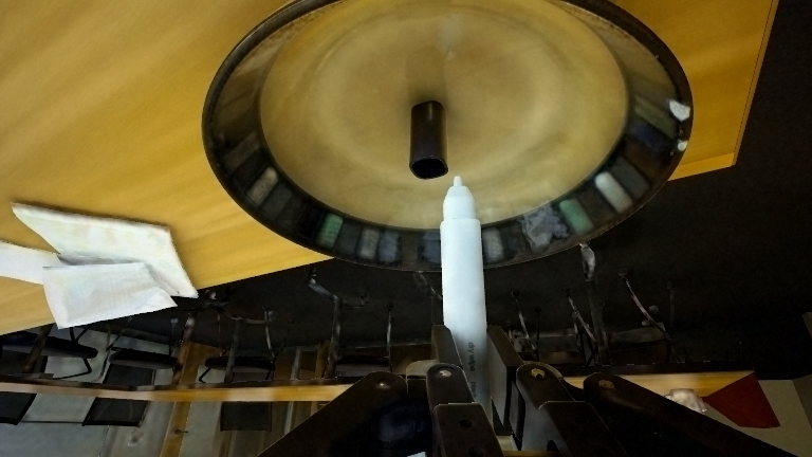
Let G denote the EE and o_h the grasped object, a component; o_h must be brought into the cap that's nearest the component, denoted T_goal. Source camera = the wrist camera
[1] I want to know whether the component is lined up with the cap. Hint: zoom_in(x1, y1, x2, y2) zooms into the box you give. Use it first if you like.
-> zoom_in(380, 110, 530, 260)
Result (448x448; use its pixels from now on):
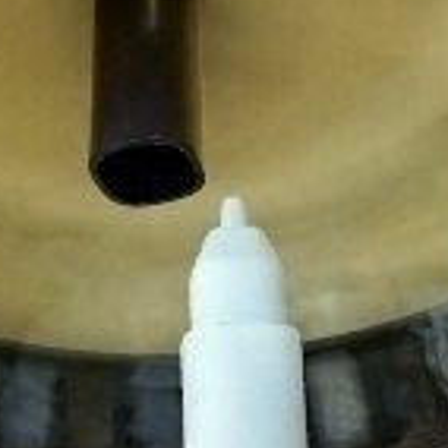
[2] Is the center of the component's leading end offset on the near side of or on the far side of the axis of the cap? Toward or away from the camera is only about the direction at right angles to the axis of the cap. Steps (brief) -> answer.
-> Leading end at (232, 198), cap at (146, 173)
Gap along the axis ≈ 2.5 mm
Pushed straight in, it lands at (231, 185)
Its miss has a component of 15.5 px to the far side
Scale that way ≈ 3.6 px/mm
Offset = 15.5 / 3.6 = 4.3 mm
Answer: Far side
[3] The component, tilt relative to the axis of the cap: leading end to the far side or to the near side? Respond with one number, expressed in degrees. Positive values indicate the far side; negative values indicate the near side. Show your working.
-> If it were straight, the component would be seen about 56° from end-on
It's seen about 63° from end-on
Its tail end leans 63 - 56 = 7° to the far side, so its leading end points to the near side
Answer: -7
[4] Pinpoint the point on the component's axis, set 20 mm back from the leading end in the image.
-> (238, 312)
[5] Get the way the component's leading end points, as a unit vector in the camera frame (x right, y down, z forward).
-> [0.00, -0.94, 0.34]
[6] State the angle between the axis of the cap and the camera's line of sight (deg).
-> 54
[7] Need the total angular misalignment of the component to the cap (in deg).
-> 7
